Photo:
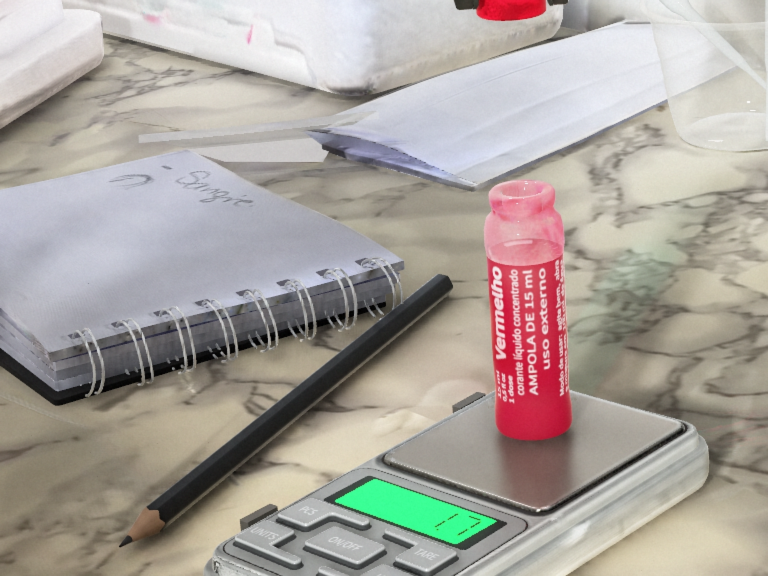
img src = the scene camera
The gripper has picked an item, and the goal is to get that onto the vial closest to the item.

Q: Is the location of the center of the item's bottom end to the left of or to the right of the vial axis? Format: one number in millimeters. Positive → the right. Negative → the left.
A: 0

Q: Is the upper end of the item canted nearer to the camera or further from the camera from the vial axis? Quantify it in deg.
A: 1.4° further

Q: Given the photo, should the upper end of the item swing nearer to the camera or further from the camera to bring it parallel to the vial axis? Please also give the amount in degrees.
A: 1.4° nearer

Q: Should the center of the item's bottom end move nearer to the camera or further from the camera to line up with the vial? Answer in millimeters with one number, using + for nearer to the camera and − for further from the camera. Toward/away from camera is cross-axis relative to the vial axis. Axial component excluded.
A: 5

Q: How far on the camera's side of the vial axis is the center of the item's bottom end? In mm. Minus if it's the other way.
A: -5

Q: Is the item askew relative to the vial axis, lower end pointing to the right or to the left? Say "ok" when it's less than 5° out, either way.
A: ok

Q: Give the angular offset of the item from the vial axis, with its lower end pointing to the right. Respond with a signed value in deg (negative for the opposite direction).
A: 0.1

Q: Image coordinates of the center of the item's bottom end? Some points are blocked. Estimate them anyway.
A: (511, 12)

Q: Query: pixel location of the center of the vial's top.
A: (521, 189)

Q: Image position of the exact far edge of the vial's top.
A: (521, 178)

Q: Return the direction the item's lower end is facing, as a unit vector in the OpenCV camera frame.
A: [0.07, 0.94, 0.34]

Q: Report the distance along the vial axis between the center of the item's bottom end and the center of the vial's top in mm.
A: 41 mm

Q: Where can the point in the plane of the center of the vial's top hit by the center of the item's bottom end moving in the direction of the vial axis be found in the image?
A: (520, 182)
